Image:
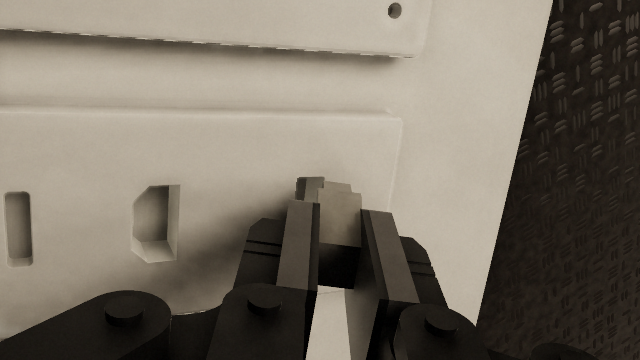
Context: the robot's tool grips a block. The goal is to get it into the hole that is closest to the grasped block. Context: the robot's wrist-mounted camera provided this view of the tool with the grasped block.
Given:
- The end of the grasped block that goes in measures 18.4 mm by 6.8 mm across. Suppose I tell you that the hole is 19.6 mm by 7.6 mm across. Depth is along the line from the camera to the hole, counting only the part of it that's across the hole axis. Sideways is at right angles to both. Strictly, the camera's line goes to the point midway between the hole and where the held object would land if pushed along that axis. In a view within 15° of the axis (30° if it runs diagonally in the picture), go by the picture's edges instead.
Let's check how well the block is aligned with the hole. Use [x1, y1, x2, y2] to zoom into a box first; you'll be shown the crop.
[250, 110, 460, 320]
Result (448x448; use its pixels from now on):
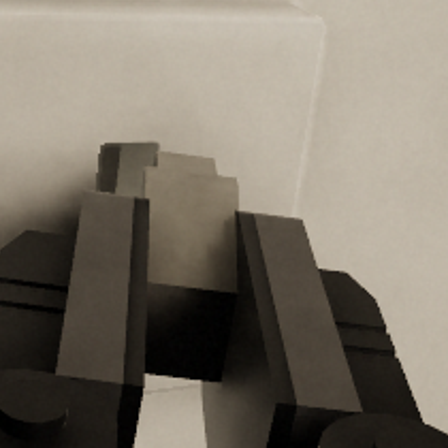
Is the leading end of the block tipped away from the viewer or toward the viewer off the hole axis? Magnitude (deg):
away, 19 degrees
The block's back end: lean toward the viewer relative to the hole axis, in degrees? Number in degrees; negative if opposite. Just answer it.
19
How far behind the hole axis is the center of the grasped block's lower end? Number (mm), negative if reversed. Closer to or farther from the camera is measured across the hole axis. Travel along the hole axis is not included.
2
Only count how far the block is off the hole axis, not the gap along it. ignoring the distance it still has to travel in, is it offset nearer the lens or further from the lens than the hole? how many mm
further from the lens, 2 mm
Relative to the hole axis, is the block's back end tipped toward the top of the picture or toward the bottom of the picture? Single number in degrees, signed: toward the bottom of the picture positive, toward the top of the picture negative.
16
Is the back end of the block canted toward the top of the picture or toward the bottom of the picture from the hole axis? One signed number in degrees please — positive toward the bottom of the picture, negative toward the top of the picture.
16
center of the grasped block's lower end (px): [173, 228]
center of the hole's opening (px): [121, 221]
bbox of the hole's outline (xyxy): [83, 142, 159, 298]
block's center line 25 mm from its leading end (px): [182, 330]
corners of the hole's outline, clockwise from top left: [100, 144], [159, 142], [140, 292], [83, 298]
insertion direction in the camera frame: [-0.43, -0.34, 0.84]
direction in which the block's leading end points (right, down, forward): [-0.02, -0.33, 0.94]
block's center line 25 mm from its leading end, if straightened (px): [285, 328]
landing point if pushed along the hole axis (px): [151, 209]
